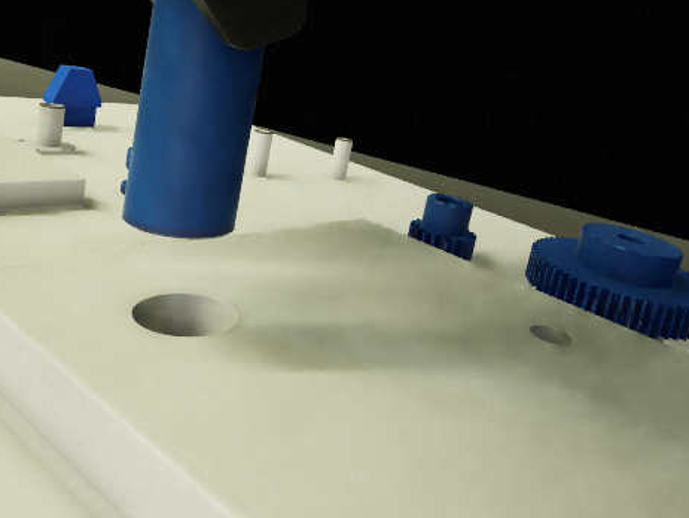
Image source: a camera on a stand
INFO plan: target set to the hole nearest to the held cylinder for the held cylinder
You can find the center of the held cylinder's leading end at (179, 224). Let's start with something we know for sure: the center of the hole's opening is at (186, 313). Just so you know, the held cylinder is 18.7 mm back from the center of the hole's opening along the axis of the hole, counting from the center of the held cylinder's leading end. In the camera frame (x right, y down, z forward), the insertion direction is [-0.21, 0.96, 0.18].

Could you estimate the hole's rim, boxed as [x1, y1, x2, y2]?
[132, 292, 236, 335]
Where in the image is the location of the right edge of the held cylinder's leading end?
(234, 230)
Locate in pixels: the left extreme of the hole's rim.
(132, 310)
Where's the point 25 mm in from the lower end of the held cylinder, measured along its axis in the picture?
(205, 63)
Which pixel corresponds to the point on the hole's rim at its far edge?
(188, 293)
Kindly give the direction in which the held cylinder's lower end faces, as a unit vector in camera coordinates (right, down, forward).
[-0.20, 0.97, 0.12]
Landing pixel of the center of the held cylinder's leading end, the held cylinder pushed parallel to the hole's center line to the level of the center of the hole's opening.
(162, 336)
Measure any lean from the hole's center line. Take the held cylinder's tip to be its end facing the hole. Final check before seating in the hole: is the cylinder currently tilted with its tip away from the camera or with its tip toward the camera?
It is tilted with its tip 4° toward the camera.
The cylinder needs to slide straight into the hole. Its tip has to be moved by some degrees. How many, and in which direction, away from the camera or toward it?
4 degrees, away from the camera.
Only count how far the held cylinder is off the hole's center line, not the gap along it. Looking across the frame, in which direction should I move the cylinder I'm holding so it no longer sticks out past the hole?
To the right.
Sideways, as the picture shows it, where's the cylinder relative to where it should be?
Too far left
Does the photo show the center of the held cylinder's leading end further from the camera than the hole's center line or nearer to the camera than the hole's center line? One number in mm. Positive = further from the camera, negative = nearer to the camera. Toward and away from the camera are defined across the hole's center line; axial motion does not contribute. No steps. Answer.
-8.8
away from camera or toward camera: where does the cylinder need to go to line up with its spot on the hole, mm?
away from camera, 8.8 mm
